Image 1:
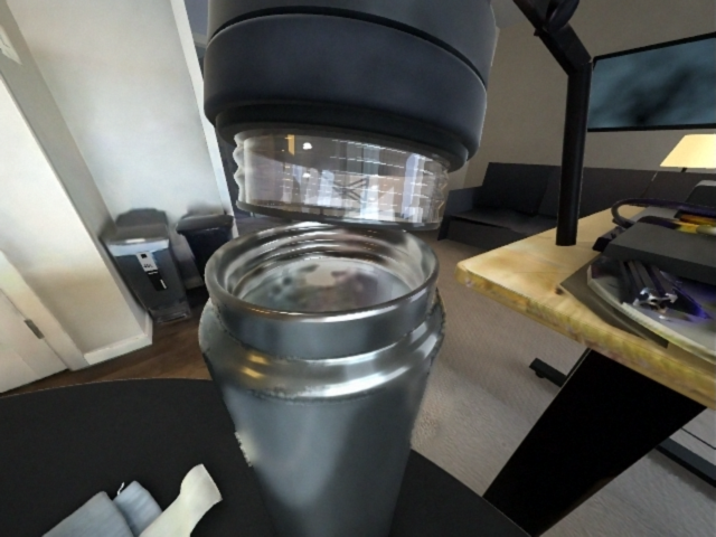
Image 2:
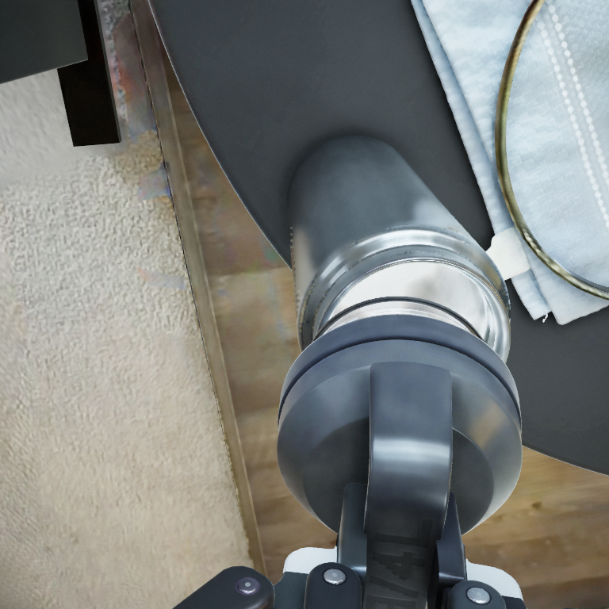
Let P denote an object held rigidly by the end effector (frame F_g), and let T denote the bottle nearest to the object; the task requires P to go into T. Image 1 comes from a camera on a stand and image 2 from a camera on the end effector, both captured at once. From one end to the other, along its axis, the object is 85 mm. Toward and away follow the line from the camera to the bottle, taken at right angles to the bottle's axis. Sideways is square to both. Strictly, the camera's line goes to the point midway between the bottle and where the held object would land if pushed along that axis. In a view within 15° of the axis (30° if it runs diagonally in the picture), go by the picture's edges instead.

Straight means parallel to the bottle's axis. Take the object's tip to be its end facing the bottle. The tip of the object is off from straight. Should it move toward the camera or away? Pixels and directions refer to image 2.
away
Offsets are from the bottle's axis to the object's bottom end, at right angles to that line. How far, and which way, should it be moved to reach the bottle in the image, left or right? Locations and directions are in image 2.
9.0 mm right
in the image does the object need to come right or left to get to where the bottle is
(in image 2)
right
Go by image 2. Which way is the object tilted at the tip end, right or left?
Right
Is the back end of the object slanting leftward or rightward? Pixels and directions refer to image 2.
It slants leftward.
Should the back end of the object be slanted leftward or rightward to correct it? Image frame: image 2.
It should be slanted rightward.
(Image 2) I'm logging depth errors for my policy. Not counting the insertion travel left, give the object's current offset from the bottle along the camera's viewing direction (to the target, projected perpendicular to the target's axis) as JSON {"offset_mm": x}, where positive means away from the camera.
{"offset_mm": 1.8}
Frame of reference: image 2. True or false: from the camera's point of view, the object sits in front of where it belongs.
False
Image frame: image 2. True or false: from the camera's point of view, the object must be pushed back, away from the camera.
False
